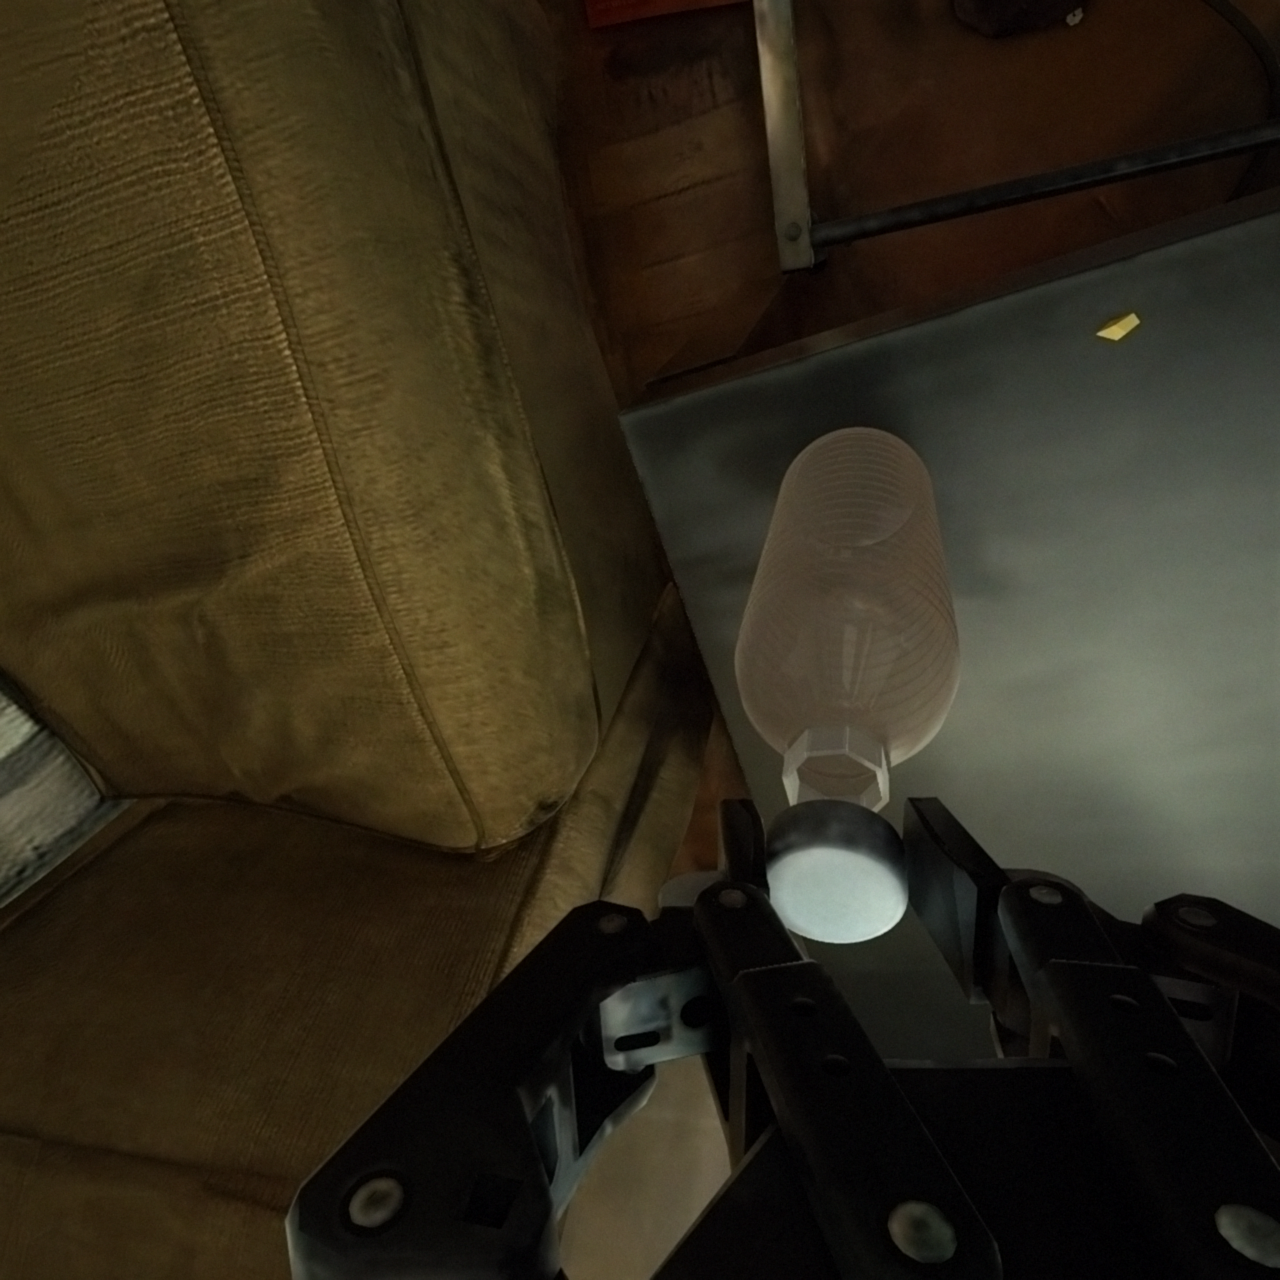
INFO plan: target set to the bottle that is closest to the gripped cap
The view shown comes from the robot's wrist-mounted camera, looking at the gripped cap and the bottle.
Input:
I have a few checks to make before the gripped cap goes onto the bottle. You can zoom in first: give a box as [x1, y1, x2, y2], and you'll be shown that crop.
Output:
[720, 700, 980, 960]
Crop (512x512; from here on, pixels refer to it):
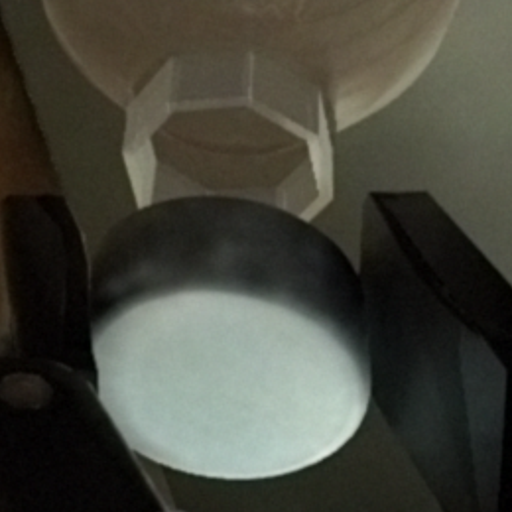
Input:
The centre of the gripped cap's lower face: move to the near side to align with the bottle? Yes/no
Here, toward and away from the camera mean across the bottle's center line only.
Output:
Yes
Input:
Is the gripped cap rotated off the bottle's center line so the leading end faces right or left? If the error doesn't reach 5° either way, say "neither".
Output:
neither
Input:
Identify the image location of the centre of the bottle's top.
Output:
[226, 175]
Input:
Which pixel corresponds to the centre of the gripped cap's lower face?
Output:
[220, 296]
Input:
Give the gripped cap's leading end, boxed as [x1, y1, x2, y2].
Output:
[83, 192, 364, 391]
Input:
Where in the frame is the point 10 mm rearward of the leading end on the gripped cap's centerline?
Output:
[217, 366]
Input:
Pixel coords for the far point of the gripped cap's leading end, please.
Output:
[215, 390]
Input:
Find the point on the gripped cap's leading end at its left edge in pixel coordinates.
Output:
[82, 281]
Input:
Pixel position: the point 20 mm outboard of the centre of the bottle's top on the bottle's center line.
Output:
[220, 299]
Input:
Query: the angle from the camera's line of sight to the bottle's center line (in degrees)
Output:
41
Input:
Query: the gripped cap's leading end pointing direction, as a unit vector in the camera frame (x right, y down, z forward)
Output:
[0.23, -0.51, 0.83]
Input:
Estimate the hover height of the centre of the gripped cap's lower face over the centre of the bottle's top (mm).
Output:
17.6
